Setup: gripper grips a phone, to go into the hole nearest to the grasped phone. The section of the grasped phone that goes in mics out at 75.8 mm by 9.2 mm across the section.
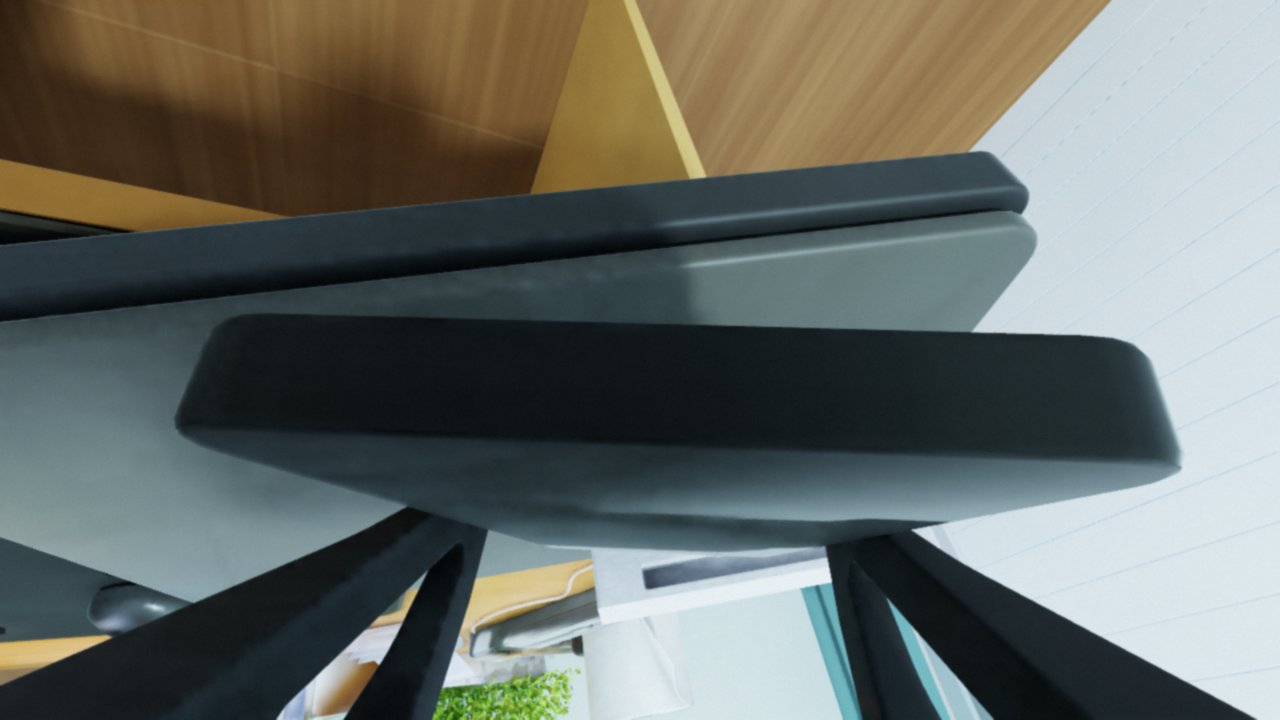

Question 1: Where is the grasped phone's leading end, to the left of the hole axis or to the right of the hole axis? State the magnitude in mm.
30.6 mm left
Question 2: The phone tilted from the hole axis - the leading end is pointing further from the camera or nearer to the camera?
Further
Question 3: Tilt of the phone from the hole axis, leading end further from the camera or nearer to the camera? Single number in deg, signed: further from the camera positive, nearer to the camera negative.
+14
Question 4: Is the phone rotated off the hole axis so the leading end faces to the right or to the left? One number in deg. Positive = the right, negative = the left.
-3
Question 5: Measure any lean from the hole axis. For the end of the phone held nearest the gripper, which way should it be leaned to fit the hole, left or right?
left
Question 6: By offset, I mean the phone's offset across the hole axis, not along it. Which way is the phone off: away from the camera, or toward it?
toward
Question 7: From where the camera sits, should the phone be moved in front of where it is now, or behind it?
behind
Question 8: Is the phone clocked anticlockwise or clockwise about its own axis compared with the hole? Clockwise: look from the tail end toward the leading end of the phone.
Clockwise
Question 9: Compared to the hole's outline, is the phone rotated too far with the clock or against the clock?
with
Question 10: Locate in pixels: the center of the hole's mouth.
(738, 559)
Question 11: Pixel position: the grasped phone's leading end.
(657, 539)
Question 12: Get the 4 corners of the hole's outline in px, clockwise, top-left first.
(640, 563), (827, 531), (836, 555), (644, 590)
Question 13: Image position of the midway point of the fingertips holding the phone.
(655, 502)
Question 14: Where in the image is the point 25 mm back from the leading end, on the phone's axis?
(657, 533)
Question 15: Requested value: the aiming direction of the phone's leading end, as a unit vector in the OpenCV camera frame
[0.03, 0.38, 0.92]
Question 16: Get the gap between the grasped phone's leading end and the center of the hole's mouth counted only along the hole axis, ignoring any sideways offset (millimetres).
25.9
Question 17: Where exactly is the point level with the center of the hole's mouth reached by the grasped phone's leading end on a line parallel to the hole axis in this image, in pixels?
(655, 560)
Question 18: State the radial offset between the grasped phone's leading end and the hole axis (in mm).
32.7
